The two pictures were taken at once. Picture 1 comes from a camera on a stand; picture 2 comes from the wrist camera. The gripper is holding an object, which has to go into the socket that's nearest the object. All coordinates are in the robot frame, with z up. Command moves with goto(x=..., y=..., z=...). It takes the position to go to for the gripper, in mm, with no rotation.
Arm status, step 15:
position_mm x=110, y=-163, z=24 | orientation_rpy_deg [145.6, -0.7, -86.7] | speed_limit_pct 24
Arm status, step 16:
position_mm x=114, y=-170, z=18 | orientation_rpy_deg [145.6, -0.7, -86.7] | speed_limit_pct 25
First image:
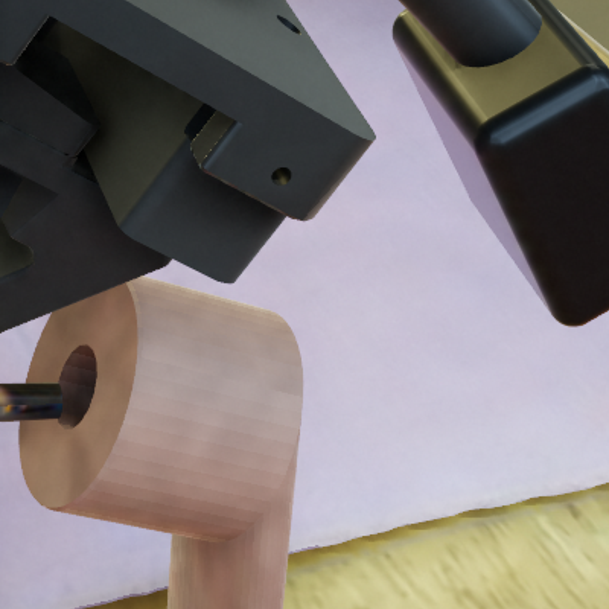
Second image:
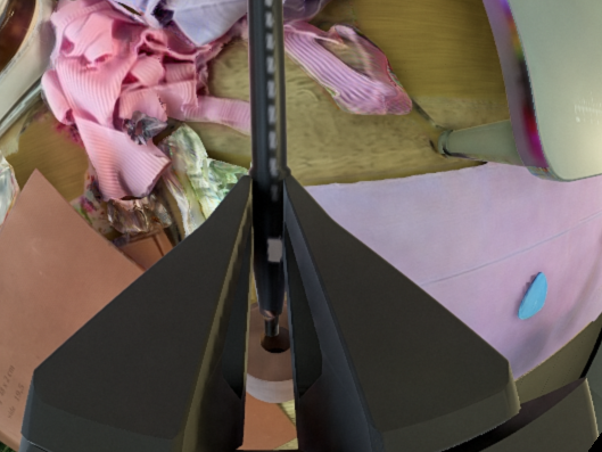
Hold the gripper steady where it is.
goto(x=114, y=-170, z=18)

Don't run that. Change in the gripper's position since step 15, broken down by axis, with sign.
x=4, y=-7, z=-6

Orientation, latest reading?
[145.6, -0.7, -86.7]
